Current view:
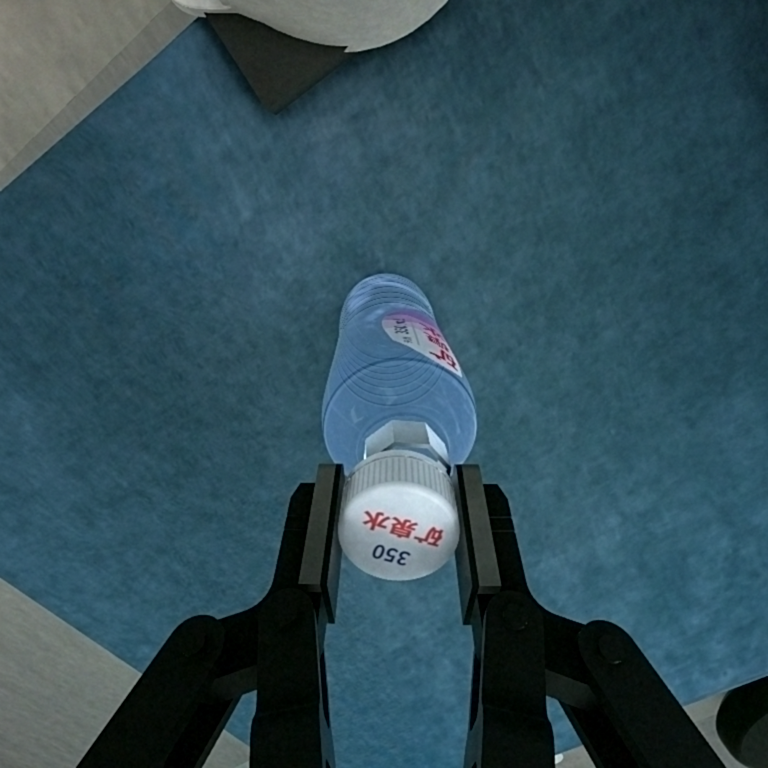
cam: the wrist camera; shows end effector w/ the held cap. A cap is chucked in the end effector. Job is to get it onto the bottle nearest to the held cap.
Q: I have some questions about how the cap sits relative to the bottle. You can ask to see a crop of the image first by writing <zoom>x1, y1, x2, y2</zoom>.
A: <zoom>300, 380, 500, 580</zoom>
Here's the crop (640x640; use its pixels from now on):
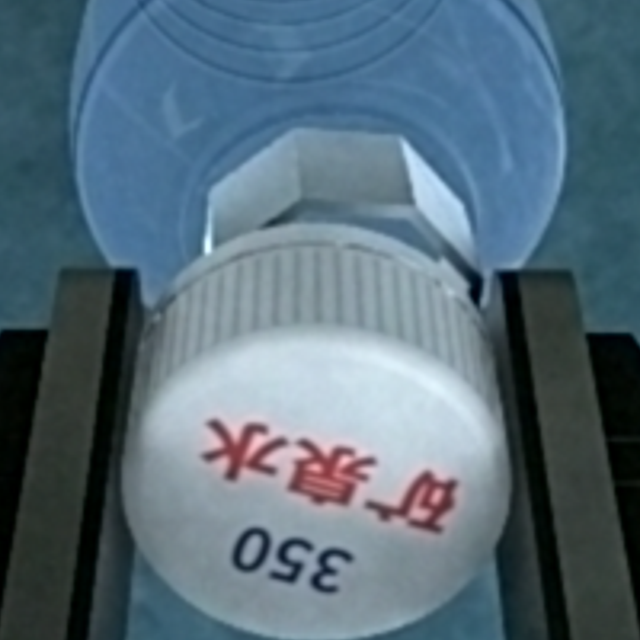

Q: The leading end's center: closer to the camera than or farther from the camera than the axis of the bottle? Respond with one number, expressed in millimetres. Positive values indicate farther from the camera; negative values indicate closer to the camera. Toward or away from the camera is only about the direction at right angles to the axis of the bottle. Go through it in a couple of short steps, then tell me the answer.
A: Leading end at x=314, y=375, bottle at x=341, y=318
Gap along the axis ≈ 3.8 mm
Pushed straight on, it lands at x=312, y=349
Its miss has a component of 27.3 px farther from the camera
Scale that way ≈ 8.67 px/mm
Offset = 27.3 / 8.67 = 3.1 mm
Answer: 3.1

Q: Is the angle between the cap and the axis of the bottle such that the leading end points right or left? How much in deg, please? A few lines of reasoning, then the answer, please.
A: Leading end at x=314, y=375
10 mm back along its center line: x=315, y=446
If it were straight, that would be at x=321, y=448
The difference has a component of 6.1 px left
At about 11.55 px/mm, that's 6.1 / 11.55 = 0.5 mm
Its back end leans asin(0.5 / 10) = 3° that way, so its leading end points right
Answer: 3° right

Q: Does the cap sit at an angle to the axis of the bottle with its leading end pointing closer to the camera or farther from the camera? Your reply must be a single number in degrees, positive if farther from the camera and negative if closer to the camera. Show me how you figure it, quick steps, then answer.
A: Leading end at x=314, y=375
10 mm back along its center line: x=315, y=446
If it were straight, that would be at x=321, y=448
The difference has a component of 2.7 px closer to the camera
At about 9.12 px/mm, that's 2.7 / 9.12 = 0.3 mm
Its back end leans asin(0.3 / 10) = 2° that way, so its leading end points farther from the camera
Answer: 2
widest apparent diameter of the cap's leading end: 356 px
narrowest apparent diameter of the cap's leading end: 293 px
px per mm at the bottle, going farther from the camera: 8.8
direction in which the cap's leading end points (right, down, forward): [0.02, -0.39, 0.92]
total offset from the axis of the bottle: 4.4 mm
